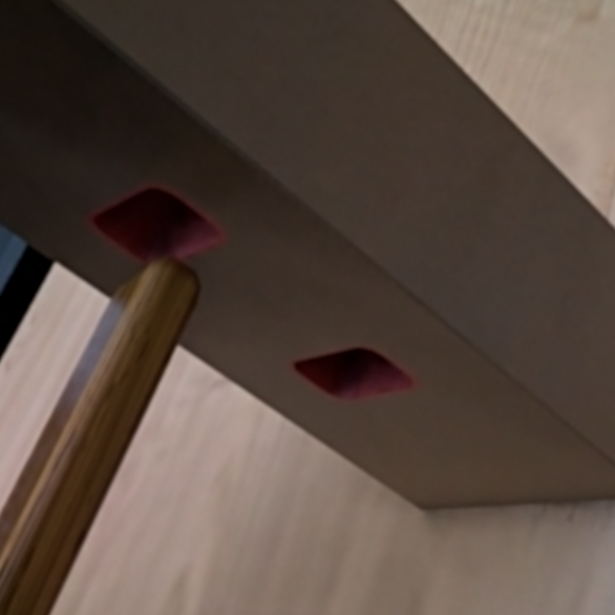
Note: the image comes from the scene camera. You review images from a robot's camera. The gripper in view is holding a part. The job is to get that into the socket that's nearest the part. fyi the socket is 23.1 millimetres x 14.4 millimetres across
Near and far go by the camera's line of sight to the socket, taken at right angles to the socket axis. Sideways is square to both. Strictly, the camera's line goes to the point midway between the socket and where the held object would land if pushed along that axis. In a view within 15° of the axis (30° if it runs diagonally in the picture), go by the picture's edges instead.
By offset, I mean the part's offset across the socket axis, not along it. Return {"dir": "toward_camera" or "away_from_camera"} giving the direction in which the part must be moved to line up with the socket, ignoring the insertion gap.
{"dir": "toward_camera"}
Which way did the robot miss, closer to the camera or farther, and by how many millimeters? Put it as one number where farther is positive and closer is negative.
+1.1 mm
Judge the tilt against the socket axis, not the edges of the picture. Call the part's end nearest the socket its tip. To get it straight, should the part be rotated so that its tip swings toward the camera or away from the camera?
Toward the camera
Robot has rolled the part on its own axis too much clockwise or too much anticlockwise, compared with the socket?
anticlockwise
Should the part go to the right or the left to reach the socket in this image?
The left
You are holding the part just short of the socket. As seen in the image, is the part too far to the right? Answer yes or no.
Yes
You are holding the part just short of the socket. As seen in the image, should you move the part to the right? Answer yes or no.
No
